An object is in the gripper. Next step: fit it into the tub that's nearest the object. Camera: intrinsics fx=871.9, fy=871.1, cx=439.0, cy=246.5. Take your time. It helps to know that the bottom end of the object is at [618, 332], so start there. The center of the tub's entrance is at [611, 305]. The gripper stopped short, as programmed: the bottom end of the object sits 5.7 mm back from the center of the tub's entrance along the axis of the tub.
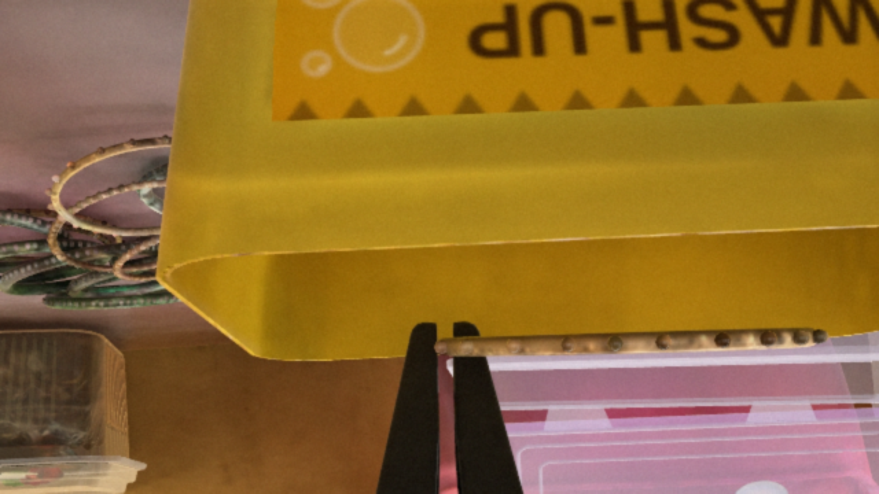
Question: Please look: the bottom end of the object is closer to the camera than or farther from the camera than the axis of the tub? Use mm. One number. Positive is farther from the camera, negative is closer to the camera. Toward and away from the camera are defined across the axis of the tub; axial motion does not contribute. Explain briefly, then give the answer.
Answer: Leading end at [618, 332], tub at [611, 305]
Gap along the axis ≈ 5.7 mm
Pushed straight in, it lands at [614, 296]
Its miss has a component of 9.0 px closer to the camera
Scale that way ≈ 1.3 px/mm
Offset = 9.0 / 1.3 = 6.9 mm
Answer: -6.9

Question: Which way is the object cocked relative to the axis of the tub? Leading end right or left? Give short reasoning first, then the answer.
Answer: Leading end at [618, 332]
10 mm back along its center line: [621, 400]
If it were straight, that would be at [625, 399]
The difference has a component of 4.0 px left
At about 6.87 px/mm, that's 4.0 / 6.87 = 0.6 mm
Its rear end leans asin(0.6 / 10) = 3° that way, so its leading end points right
Answer: Right

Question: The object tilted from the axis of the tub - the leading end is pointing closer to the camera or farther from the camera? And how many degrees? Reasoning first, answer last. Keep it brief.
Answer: If it were straight, the object would be seen about 80° from end-on
It's seen about 90° from end-on
Its rear end leans 90 - 80 = 10° farther from the camera, so its leading end points closer to the camera
Answer: 10° closer

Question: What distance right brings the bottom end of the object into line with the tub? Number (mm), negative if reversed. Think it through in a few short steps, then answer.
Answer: Leading end at [618, 332], tub at [611, 305]
Gap along the axis ≈ 5.7 mm
Pushed straight in, it lands at [614, 296]
Its miss has a component of 3.2 px right
Scale that way ≈ 6.52 px/mm
Offset = 3.2 / 6.52 = 0.5 mm
Answer: -0.5

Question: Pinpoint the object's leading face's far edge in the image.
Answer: [619, 333]

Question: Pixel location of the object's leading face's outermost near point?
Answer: [616, 332]

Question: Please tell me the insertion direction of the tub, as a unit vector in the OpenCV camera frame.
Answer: [-0.05, -0.96, 0.28]

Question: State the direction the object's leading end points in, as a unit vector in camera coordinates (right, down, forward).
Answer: [-0.03, -0.99, 0.11]

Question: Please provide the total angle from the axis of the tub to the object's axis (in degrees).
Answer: 10
